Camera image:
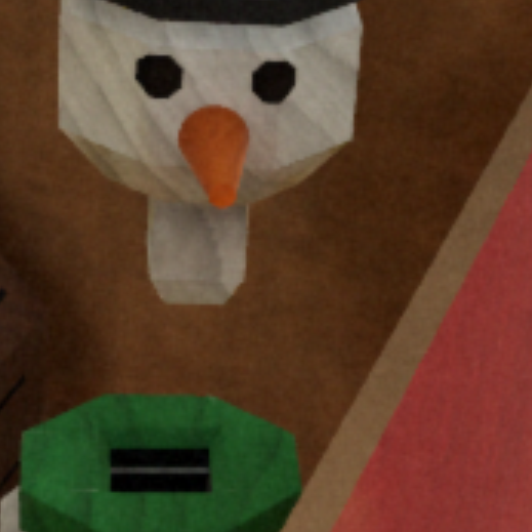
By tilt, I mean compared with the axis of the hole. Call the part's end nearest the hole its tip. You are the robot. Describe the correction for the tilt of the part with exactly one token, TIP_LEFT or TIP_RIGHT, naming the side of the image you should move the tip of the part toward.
TIP_RIGHT
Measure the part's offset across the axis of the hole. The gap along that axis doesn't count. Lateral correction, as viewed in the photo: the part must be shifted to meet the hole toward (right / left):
Left
